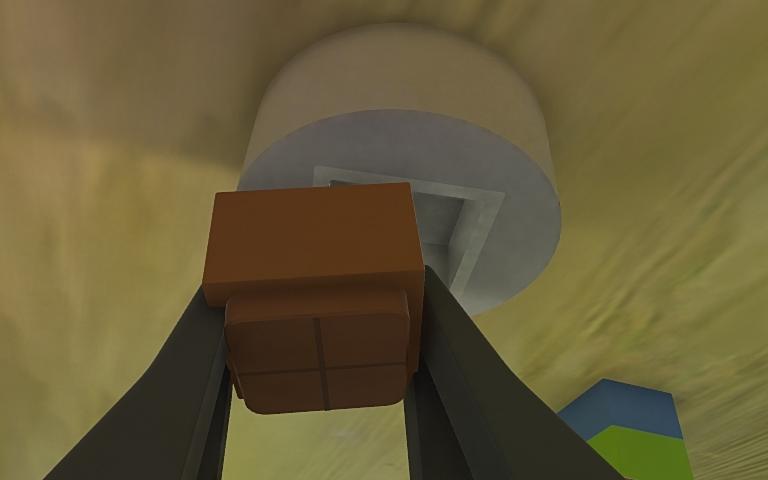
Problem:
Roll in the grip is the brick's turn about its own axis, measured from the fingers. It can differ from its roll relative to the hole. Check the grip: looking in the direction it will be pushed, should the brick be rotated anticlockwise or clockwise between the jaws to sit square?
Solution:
It should be rotated clockwise between the jaws.
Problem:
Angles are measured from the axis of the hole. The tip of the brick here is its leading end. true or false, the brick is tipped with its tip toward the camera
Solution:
false
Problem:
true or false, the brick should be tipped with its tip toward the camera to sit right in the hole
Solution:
true
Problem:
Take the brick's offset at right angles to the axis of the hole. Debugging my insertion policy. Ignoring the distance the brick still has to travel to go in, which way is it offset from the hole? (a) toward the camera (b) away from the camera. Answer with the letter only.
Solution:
a
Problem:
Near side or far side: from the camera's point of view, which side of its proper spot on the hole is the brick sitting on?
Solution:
Near side
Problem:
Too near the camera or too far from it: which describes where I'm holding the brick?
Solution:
Too near the camera.
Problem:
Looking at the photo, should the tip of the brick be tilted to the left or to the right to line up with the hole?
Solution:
To the right.
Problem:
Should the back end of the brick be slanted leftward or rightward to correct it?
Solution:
It should be slanted leftward.
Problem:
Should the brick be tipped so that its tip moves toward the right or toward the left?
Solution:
Its tip should move toward the right.
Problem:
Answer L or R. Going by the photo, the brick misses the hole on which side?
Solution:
L
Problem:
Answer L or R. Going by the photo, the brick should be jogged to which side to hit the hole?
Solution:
R
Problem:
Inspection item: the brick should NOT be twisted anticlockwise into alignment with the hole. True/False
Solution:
True
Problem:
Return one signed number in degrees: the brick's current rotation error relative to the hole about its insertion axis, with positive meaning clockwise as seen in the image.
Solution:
-8.7
